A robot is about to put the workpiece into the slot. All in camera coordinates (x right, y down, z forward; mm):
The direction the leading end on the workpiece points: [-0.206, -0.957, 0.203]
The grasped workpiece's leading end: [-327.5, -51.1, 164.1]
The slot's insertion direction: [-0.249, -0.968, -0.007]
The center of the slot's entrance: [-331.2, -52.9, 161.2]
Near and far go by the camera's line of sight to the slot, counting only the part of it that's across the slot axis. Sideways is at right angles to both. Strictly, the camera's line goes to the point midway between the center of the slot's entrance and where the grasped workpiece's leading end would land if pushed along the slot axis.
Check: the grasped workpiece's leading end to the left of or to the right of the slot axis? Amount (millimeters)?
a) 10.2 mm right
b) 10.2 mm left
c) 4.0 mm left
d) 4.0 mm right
d

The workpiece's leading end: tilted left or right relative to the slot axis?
right

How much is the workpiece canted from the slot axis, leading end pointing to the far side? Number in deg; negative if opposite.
4
